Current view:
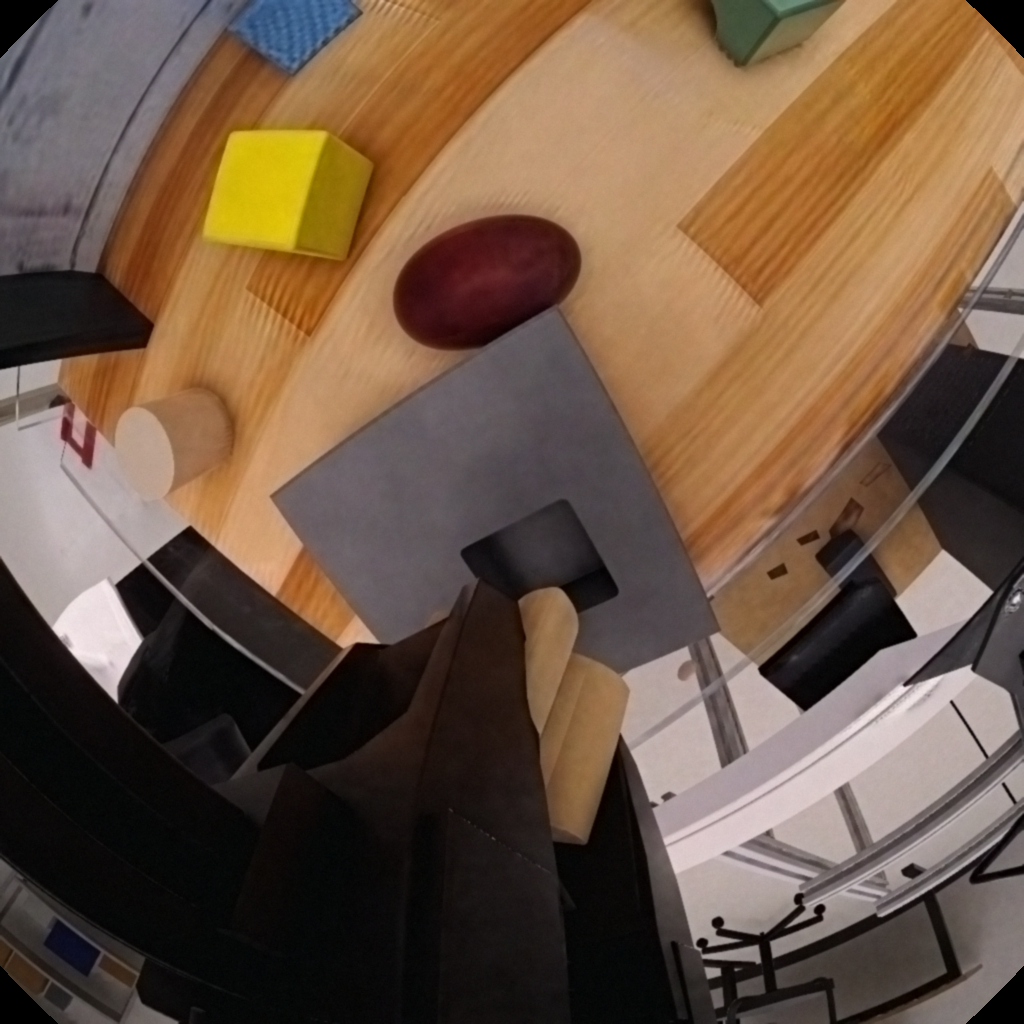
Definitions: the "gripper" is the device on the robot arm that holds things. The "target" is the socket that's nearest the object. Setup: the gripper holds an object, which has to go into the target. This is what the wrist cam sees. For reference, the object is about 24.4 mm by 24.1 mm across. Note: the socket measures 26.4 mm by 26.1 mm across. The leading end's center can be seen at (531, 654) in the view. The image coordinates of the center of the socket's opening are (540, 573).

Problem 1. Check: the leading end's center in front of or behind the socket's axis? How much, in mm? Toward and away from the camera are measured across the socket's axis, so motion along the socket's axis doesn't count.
In front, 4 mm

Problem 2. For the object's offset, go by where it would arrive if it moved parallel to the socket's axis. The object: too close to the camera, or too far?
Too close

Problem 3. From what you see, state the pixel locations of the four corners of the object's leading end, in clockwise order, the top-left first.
(430, 611), (560, 583), (634, 692), (510, 702)

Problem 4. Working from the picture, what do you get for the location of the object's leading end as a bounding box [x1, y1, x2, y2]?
[430, 583, 634, 702]

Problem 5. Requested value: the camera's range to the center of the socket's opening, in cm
10.1 cm

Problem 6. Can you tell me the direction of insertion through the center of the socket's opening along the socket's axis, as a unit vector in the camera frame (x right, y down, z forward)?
[0.11, -0.39, 0.92]

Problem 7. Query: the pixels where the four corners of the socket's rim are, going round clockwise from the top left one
(457, 550), (565, 495), (621, 594), (518, 638)

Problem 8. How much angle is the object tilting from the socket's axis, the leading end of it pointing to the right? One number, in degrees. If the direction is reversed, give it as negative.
12.9

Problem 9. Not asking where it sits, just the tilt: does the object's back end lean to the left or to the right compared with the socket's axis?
Left

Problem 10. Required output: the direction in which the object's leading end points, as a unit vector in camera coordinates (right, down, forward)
[0.34, -0.56, 0.75]

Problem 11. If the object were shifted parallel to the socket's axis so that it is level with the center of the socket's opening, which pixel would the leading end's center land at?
(542, 557)

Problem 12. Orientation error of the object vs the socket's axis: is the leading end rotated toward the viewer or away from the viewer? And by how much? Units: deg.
Toward, 14.3°

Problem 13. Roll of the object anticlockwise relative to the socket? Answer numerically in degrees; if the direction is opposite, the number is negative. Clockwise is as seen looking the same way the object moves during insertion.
-0.4

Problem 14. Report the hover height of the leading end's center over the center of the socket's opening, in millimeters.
32 mm

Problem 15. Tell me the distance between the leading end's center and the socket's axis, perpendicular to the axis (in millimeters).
4 mm
